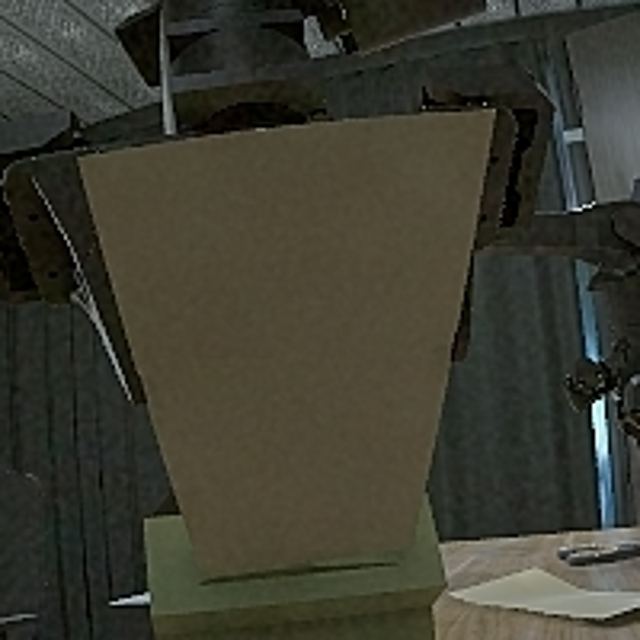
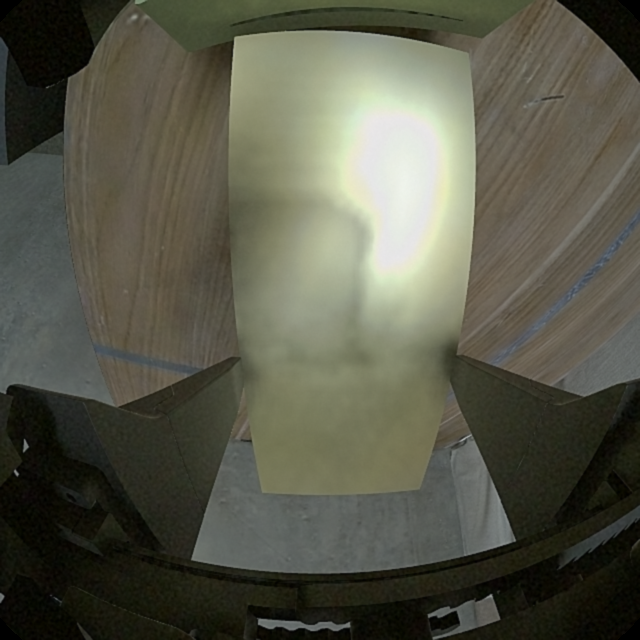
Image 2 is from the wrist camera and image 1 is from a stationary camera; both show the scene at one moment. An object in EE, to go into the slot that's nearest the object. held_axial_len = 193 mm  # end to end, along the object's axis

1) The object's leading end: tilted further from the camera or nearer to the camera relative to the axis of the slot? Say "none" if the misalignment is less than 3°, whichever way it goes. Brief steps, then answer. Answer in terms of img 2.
If it were straight, the object would be seen about 60° from end-on
It's seen about 55° from end-on
Its back end leans 60 - 55 = 5° nearer to the camera, so its leading end points further from the camera
So: further
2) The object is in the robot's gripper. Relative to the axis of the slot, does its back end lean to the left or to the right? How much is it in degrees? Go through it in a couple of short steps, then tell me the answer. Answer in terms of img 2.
Leading end at [356, 32]
50 mm back along its center line: [358, 165]
If it were straight, that would be at [375, 166]
The difference has a component of 16.2 px to the left
At about 3.18 px/mm, that's 16.2 / 3.18 = 5.1 mm
Its back end leans asin(5.1 / 50) = 6° that way, so its leading end points to the right
So: left, 6°
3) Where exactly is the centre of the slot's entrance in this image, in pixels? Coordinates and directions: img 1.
[305, 570]
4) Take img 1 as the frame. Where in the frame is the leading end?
[308, 562]
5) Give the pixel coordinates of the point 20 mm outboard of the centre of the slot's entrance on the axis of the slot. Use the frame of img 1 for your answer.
[311, 551]
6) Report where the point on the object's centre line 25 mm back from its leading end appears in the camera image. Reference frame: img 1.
[307, 533]
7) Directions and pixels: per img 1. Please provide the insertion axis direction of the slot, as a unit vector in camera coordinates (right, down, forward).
[-0.11, 0.47, 0.87]
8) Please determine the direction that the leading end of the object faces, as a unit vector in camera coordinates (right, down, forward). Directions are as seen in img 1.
[0.02, 0.52, 0.85]
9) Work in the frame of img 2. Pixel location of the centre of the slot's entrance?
[352, 9]
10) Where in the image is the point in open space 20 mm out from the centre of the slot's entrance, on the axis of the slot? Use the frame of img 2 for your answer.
[360, 54]
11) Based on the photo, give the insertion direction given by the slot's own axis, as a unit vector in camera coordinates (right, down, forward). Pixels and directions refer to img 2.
[-0.11, -0.91, -0.41]
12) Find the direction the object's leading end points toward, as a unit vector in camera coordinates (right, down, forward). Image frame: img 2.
[0.00, -0.94, -0.35]
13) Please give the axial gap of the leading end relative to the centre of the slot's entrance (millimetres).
10.3 mm
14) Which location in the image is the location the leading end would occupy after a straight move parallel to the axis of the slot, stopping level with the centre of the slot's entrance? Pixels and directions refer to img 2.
[352, 10]
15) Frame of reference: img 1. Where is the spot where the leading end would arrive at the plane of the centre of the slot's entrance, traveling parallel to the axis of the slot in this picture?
[305, 572]
